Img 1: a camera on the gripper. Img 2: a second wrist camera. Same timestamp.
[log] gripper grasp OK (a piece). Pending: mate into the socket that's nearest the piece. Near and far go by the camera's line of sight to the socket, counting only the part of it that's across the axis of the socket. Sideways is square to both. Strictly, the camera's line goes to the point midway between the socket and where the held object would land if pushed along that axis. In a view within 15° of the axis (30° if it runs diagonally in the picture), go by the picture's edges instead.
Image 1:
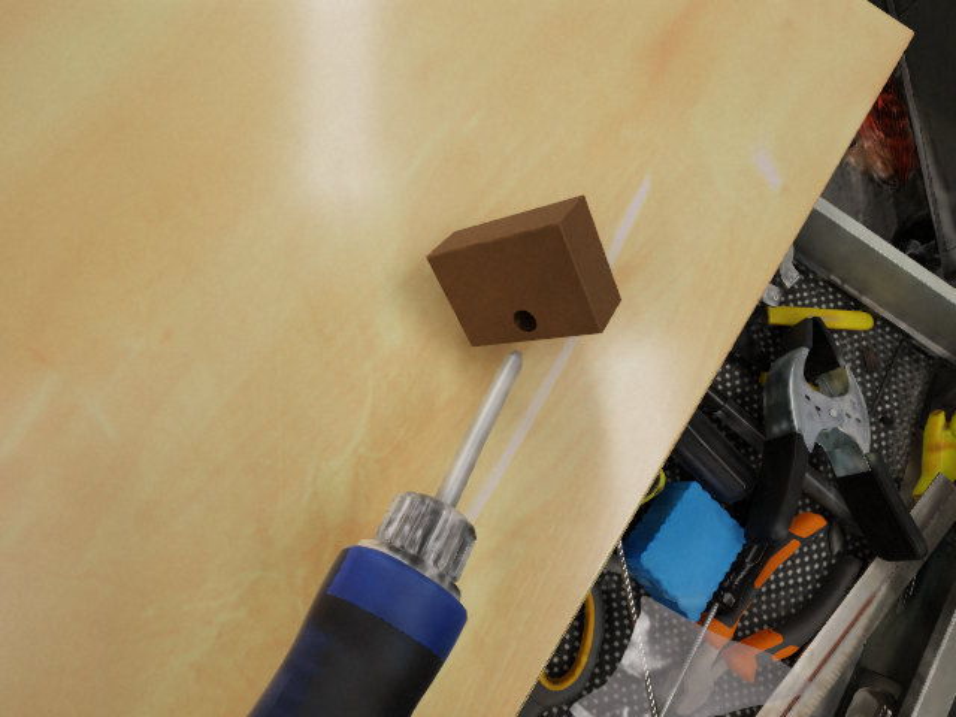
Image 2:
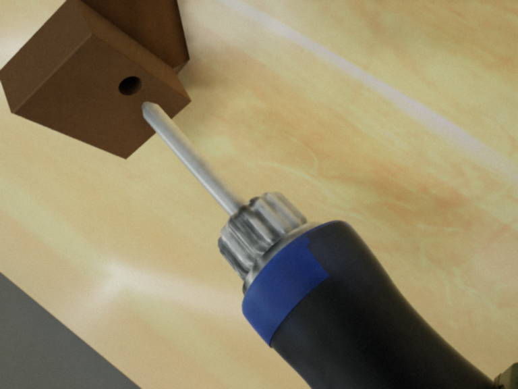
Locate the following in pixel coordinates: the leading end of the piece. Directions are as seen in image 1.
[518, 353]
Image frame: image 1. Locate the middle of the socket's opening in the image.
[524, 321]
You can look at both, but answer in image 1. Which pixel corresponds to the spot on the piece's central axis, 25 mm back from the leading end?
[485, 414]
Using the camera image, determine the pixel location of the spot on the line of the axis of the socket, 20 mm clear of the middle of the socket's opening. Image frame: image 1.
[498, 355]
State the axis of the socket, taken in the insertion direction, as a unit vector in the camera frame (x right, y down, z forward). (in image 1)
[0.47, -0.59, 0.65]
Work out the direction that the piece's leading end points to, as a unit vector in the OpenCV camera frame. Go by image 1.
[0.42, -0.72, 0.55]
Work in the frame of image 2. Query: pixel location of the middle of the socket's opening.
[130, 86]
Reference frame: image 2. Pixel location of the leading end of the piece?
[145, 105]
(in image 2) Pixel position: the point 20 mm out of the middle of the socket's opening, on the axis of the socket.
[150, 125]
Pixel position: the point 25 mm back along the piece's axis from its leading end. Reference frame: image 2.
[185, 151]
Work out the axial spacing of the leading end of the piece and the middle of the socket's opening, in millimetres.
14.6
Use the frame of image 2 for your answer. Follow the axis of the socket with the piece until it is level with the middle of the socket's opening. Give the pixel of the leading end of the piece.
[130, 76]
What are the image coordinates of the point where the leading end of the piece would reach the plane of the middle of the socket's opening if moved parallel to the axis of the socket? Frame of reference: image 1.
[536, 328]
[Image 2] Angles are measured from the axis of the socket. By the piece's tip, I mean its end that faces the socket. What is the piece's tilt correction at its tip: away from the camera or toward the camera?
The tip needs 2° toward the camera.
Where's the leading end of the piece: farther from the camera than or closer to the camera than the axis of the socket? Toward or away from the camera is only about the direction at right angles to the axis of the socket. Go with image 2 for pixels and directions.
Closer
